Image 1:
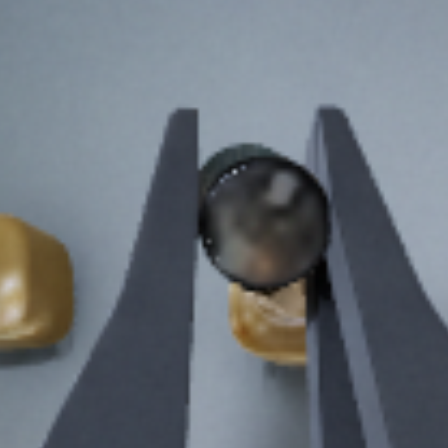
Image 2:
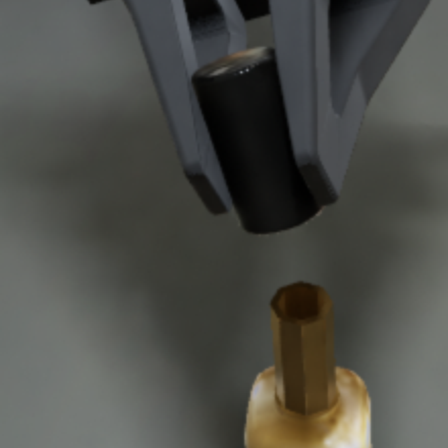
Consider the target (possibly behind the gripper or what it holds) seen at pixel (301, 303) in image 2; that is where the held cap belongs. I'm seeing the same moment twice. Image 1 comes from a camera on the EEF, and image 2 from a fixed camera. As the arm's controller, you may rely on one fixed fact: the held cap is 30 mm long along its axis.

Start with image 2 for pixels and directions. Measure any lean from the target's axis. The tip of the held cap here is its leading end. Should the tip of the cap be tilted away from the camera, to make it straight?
Yes

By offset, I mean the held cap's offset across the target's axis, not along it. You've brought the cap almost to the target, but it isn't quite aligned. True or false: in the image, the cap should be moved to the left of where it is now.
False

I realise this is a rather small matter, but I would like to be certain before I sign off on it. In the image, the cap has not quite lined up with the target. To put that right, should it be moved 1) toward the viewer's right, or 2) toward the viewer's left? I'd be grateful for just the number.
1

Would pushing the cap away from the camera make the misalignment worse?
No

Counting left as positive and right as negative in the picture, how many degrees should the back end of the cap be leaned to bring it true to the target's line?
-14°

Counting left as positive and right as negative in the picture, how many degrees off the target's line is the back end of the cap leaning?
14°
